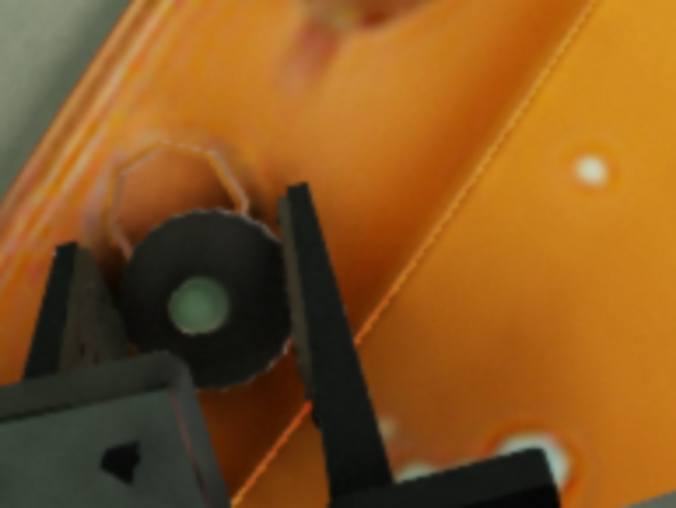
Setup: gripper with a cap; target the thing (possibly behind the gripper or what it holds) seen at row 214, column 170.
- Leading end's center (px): (213, 297)
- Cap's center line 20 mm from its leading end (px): (196, 307)
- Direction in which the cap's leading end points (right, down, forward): [0.10, 0.07, 0.99]
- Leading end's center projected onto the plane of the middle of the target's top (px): (217, 295)
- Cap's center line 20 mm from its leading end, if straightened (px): (189, 313)

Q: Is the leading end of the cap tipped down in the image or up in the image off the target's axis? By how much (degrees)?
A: Down, 3°

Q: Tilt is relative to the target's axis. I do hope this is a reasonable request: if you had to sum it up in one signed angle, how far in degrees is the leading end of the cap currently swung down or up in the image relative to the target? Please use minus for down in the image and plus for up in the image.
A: -3°

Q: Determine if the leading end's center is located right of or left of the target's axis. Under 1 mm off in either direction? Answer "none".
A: Right

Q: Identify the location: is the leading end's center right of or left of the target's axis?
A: Right

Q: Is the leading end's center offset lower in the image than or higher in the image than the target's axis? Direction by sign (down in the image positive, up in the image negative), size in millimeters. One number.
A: 16.2

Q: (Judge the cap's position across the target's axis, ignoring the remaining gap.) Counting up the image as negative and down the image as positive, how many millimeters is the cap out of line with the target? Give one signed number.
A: +16.2 mm
